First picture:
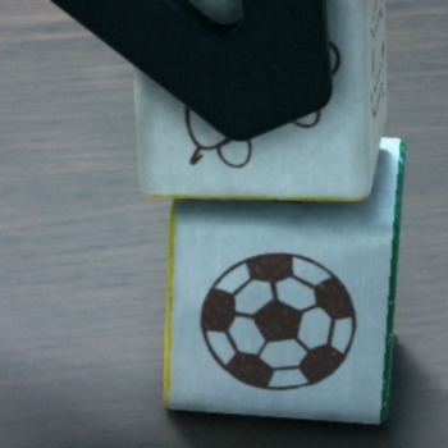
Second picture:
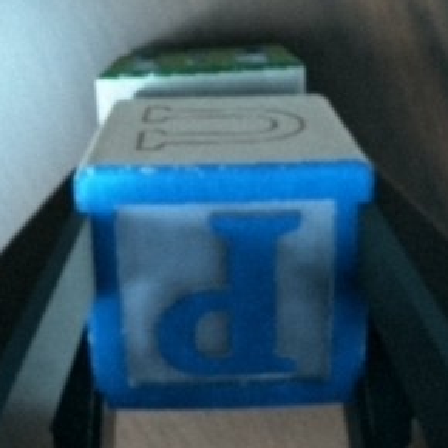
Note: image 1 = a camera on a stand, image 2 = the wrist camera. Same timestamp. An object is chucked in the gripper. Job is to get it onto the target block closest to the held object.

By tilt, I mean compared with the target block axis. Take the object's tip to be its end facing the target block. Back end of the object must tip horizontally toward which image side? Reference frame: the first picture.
Right
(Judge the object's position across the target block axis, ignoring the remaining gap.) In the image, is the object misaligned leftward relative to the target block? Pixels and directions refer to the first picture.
Yes
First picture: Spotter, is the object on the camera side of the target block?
Yes
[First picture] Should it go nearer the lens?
No
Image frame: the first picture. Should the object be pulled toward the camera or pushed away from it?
pushed
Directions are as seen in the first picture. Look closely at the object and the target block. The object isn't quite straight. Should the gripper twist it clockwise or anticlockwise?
anticlockwise
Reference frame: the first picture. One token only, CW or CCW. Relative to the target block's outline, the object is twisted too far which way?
CW
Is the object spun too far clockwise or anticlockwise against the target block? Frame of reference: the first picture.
clockwise
